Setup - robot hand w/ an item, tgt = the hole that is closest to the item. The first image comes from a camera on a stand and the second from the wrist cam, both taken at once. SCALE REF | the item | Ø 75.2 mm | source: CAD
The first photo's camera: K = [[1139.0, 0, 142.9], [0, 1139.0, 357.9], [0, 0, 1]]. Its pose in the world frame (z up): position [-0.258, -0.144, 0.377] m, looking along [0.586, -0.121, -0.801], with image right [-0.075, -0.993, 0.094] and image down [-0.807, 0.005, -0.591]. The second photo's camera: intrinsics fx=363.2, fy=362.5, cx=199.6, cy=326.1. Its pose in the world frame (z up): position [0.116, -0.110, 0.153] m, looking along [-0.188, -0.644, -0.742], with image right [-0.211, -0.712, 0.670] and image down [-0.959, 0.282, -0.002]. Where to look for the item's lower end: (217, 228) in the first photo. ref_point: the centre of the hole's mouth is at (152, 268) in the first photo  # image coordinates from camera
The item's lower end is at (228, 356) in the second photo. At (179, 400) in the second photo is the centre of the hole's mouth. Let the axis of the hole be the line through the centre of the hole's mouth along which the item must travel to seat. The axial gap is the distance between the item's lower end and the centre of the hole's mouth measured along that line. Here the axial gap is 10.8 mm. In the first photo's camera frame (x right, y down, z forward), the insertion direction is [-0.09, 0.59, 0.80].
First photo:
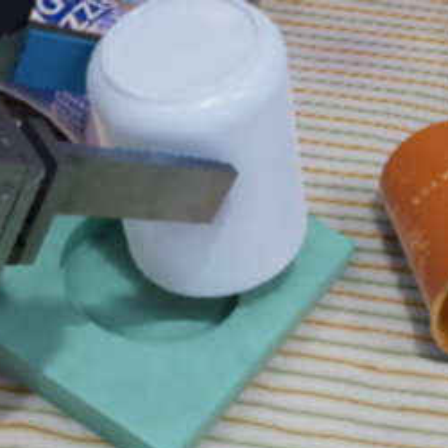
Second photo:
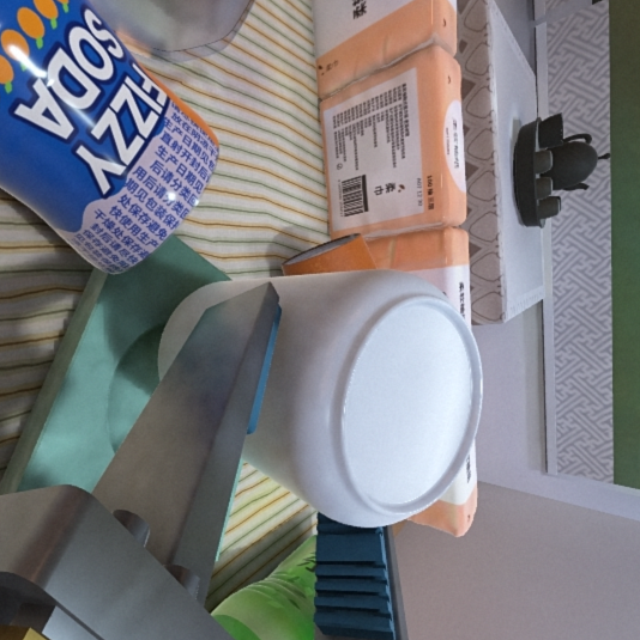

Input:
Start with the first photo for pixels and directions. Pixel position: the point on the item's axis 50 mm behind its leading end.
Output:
(199, 141)

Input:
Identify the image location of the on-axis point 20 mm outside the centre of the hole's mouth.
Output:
(157, 236)

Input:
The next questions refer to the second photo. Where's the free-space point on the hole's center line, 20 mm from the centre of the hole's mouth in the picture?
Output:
(208, 407)

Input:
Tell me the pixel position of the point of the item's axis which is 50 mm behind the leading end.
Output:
(296, 374)

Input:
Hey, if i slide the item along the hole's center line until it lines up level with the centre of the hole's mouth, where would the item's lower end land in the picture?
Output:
(213, 355)

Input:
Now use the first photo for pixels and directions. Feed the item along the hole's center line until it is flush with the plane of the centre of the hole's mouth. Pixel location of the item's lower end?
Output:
(213, 245)

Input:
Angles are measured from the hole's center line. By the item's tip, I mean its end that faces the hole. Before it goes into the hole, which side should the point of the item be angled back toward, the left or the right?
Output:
It should be angled back toward the left.

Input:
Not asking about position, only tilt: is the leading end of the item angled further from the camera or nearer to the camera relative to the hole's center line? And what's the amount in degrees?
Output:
further, 3 degrees

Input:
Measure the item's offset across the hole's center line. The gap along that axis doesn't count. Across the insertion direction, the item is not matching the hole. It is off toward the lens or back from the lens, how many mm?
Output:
Back from the lens, 19 mm.

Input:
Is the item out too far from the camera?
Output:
Yes

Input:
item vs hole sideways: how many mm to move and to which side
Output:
23 mm, left

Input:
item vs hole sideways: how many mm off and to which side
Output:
23 mm, right
